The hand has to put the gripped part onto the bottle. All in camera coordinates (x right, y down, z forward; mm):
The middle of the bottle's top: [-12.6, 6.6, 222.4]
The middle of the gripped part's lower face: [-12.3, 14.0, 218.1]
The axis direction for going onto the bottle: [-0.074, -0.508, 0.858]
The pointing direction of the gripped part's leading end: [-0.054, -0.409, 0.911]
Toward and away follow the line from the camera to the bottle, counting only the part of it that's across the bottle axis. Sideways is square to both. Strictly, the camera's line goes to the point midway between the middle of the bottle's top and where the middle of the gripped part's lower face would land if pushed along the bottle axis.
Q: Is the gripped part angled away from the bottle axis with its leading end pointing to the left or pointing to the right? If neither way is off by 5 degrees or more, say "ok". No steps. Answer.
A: ok

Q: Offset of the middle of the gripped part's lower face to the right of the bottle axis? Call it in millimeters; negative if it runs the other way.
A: -0.2

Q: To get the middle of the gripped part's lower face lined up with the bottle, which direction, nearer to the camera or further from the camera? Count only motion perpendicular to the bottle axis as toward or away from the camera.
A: Nearer

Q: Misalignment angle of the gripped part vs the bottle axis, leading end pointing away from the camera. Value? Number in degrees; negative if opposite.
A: 6
